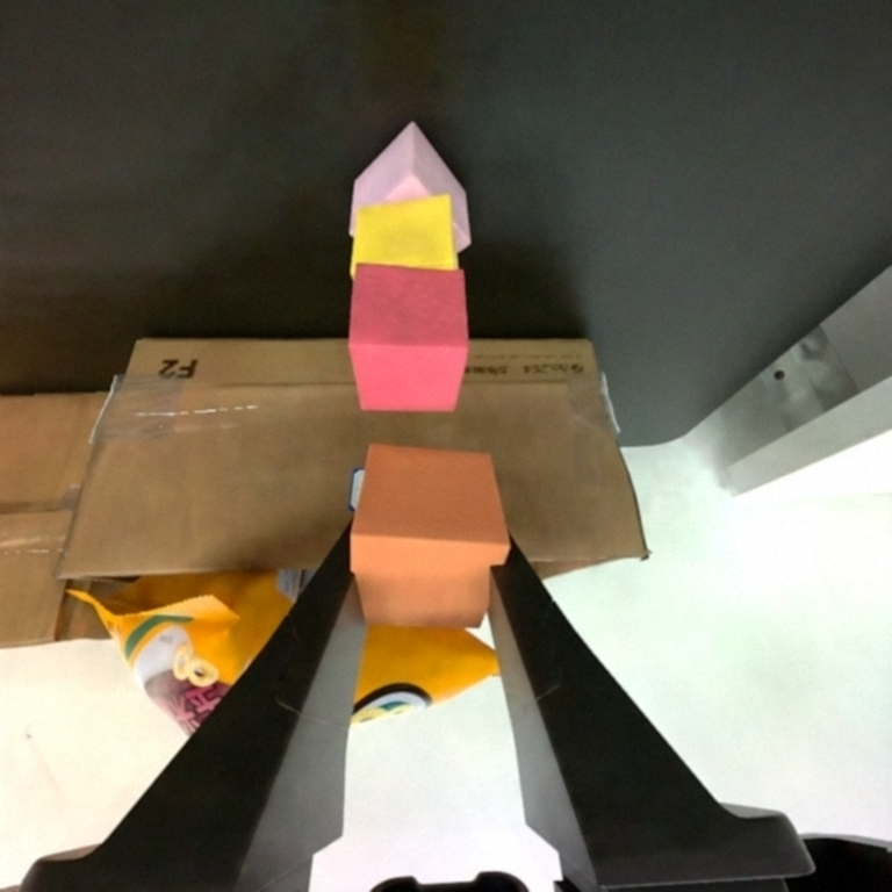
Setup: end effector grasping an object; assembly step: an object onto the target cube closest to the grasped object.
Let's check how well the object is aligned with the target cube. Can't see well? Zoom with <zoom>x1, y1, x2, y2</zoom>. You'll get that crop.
<zoom>190, 190, 620, 620</zoom>
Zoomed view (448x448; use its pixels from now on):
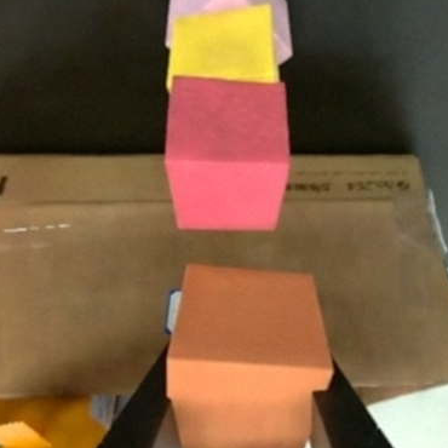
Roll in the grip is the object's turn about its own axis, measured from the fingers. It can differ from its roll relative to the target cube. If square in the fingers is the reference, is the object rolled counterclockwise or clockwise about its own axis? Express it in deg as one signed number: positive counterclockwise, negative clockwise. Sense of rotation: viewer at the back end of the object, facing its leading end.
-10
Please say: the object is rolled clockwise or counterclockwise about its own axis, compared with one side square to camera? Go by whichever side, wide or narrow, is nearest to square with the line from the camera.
clockwise
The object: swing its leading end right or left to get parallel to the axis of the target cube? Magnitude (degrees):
2° left
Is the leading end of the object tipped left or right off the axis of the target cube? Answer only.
right
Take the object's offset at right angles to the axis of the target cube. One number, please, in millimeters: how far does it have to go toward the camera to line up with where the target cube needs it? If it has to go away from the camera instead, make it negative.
+9.4 mm
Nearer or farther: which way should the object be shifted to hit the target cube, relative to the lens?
Nearer
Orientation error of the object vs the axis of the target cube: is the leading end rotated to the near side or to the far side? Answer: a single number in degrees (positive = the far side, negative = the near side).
+30
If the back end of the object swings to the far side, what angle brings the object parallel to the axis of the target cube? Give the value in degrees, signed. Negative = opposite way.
+30
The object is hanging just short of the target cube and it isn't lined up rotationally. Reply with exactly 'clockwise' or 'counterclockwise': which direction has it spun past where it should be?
clockwise
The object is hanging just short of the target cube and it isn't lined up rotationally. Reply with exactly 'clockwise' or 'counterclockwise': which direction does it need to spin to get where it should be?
counterclockwise
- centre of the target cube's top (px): (228, 201)
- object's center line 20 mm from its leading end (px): (243, 365)
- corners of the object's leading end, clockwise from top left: (187, 261), (312, 273), (290, 356), (184, 348)
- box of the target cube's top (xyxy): [163, 161, 292, 231]
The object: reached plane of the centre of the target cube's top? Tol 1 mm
no
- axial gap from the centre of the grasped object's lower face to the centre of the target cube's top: 34.3 mm
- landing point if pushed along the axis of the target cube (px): (243, 217)
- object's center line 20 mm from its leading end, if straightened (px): (245, 381)
